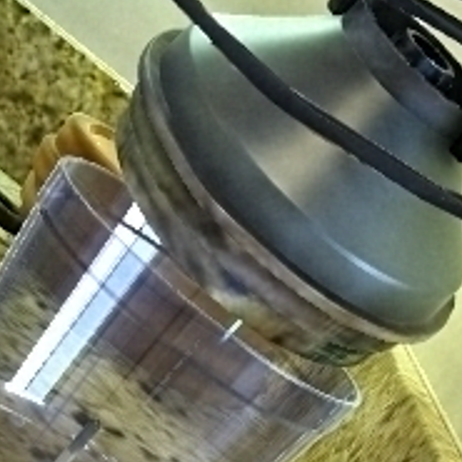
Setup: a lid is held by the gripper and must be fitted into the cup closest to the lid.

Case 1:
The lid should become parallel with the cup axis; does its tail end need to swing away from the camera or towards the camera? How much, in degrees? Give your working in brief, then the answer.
If it were straight, the lid would be seen about 83° from end-on
It's seen about 66° from end-on
Its tail end leans 83 - 66 = 17° towards the camera, so its leading end points away from the camera
So: away, 17°

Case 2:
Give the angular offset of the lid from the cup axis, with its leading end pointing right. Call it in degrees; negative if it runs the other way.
-5

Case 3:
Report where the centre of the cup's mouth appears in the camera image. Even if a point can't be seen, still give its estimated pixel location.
(214, 278)

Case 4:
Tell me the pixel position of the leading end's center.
(253, 229)

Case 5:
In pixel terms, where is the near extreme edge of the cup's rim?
(191, 306)

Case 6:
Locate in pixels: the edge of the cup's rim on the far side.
(231, 257)

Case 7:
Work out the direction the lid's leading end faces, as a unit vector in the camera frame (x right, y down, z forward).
[-0.64, 0.62, 0.46]

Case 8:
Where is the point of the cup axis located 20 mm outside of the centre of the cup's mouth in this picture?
(249, 235)

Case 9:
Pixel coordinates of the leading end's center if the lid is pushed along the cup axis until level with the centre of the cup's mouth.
(213, 278)

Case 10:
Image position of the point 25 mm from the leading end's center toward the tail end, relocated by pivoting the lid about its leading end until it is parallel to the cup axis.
(299, 173)
